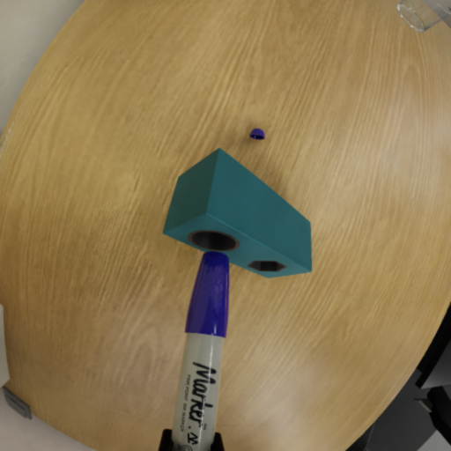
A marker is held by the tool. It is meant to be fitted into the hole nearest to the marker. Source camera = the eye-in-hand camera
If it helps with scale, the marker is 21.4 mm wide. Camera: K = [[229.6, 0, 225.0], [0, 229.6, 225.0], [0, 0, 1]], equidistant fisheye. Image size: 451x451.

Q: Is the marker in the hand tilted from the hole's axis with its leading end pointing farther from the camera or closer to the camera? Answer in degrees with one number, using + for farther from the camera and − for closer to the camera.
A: 7

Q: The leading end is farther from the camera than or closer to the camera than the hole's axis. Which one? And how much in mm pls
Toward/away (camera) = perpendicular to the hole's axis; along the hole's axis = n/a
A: Farther, 6 mm

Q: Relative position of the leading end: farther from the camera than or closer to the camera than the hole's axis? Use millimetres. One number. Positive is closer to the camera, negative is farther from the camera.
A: -6

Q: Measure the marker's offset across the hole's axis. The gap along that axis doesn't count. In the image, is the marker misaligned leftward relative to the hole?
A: No

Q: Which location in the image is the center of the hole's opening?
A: (213, 241)

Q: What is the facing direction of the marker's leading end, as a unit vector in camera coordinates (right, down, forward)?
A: [0.10, -0.83, 0.55]

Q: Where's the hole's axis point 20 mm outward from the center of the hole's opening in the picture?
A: (208, 276)

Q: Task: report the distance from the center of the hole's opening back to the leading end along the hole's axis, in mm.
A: 7 mm

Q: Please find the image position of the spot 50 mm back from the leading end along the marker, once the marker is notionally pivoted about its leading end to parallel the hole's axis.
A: (202, 346)

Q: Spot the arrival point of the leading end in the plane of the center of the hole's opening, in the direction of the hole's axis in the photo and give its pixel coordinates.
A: (217, 245)

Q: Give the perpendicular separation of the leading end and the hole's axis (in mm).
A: 6 mm
